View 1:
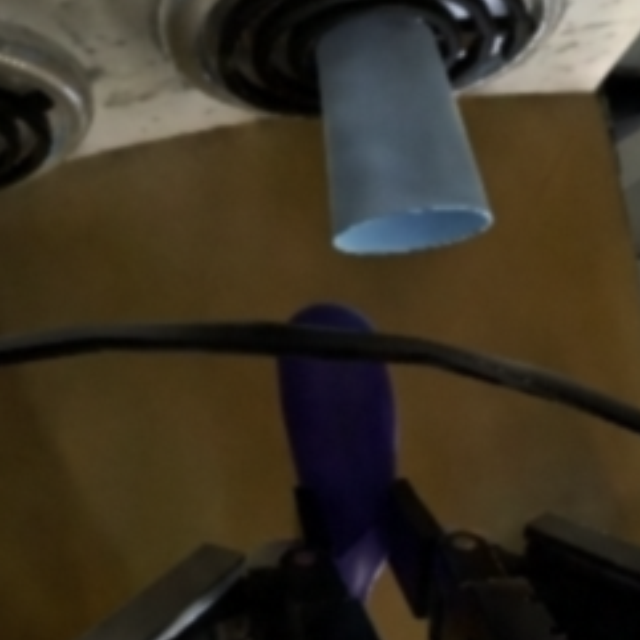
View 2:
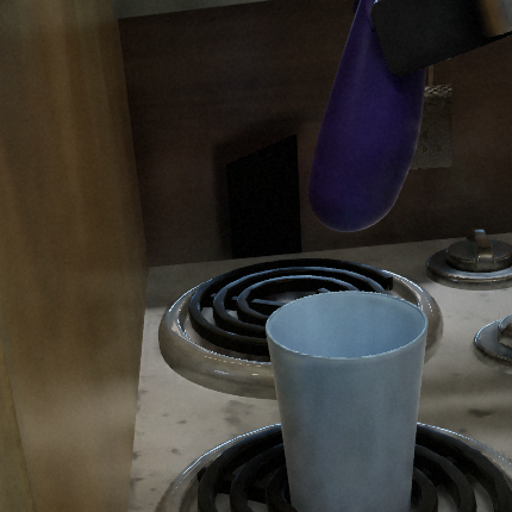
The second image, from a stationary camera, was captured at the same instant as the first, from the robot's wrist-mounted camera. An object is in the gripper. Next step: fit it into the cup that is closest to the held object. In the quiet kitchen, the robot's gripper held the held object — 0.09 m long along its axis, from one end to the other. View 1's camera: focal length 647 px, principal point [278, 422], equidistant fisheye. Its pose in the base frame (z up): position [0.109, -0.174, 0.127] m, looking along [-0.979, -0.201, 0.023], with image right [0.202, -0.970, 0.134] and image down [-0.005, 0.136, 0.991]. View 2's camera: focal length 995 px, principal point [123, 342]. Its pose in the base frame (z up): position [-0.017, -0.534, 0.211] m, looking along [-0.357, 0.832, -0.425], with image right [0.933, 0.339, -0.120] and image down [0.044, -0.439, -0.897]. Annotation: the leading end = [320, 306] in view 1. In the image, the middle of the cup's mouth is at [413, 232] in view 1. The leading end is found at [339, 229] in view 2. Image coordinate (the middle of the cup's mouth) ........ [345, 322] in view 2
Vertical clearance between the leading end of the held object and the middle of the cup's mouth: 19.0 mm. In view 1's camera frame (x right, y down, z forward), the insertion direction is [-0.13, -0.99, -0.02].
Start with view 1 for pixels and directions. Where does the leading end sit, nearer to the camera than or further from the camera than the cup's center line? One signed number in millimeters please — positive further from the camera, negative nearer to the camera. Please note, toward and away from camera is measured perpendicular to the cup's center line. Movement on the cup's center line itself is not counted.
-5.5
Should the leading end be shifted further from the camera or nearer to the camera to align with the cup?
further
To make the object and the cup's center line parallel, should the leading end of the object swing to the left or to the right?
right
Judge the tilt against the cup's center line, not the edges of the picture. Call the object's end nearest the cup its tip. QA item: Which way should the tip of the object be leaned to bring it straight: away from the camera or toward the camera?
The tip should be leaned 14.0° toward the camera.
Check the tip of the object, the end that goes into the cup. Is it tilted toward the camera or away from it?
Away from it
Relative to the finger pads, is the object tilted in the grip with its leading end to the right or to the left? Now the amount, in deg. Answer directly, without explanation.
left, 3.9 deg
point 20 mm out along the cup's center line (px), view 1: [423, 297]
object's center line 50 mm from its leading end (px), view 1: [347, 477]
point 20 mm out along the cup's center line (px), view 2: [343, 261]
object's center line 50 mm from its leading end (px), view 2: [377, 73]
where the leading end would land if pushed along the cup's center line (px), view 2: [341, 283]
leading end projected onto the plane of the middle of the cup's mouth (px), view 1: [310, 243]
